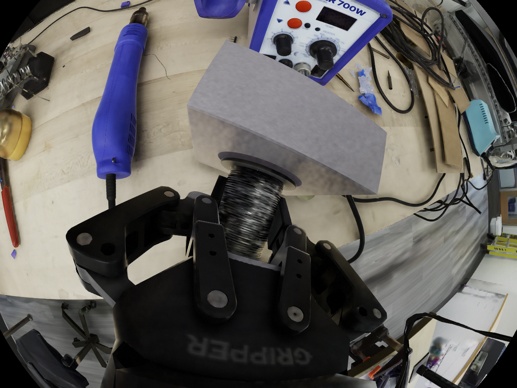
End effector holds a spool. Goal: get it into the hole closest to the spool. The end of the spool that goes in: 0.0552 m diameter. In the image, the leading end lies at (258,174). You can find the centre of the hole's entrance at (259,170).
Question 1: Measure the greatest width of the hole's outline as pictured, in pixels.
89
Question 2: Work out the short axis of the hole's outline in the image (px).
19
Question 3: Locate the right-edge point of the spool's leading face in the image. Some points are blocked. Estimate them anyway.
(295,187)
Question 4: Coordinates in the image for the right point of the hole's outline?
(300,185)
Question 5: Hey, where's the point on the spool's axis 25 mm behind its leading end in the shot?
(246,208)
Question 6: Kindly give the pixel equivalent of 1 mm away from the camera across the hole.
0.3
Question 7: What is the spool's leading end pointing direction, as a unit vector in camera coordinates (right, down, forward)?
[0.33, -0.94, 0.11]
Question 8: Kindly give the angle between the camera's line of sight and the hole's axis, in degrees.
78
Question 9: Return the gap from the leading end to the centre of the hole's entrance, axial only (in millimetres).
0.9
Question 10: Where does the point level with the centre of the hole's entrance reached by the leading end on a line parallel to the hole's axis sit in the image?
(259,172)
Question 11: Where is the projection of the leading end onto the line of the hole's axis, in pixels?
(258,172)
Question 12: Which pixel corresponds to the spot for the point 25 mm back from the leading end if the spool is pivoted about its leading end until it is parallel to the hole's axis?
(246,208)
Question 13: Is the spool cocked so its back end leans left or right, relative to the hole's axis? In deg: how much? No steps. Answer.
0°
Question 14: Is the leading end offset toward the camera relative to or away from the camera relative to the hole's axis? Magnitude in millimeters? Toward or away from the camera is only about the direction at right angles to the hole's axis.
Can't tell exactly from this view: somewhere between 4.0 mm toward and 9.0 mm away. I'd look again from closer, or from another side.
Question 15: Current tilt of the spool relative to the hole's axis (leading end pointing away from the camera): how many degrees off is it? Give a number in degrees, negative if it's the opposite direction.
0
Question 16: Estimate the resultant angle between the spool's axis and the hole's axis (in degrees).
0
